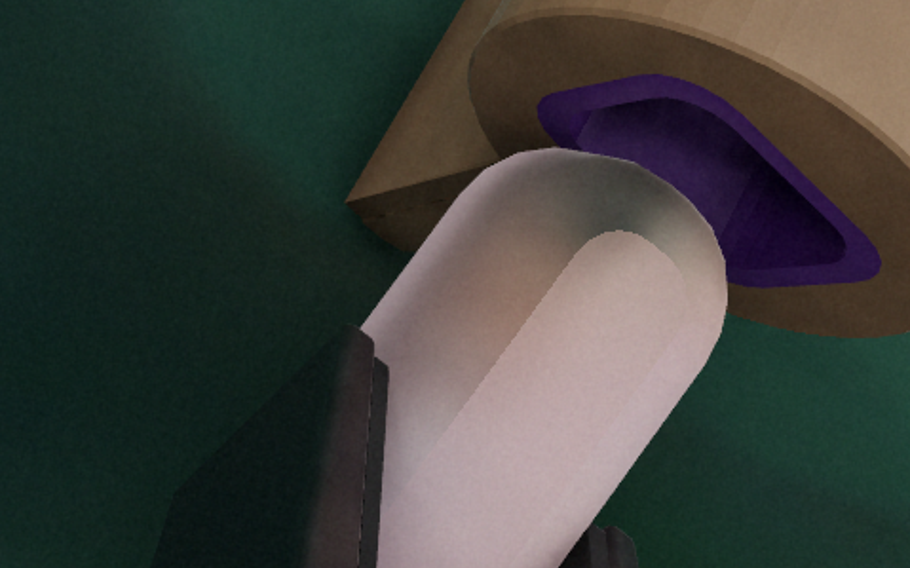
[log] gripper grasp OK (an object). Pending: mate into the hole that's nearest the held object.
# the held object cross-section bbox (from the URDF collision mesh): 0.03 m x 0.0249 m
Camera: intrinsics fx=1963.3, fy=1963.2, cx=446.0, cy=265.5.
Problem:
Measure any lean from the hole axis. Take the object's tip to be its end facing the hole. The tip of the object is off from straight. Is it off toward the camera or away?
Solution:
toward

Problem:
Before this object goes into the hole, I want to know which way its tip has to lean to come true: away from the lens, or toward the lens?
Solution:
Away from the lens

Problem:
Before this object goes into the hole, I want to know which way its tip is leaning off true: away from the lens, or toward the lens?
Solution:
Toward the lens

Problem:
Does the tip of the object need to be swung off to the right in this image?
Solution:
No.

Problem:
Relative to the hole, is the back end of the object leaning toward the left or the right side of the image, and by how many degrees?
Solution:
Toward the left side, 8 degrees

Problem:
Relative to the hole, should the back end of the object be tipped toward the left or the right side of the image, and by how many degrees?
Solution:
Toward the right side, 8 degrees

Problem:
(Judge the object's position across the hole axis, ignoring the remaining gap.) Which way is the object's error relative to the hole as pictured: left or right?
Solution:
Left

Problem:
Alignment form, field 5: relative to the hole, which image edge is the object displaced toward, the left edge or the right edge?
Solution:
Left edge

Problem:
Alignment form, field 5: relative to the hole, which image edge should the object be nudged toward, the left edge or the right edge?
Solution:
Right edge
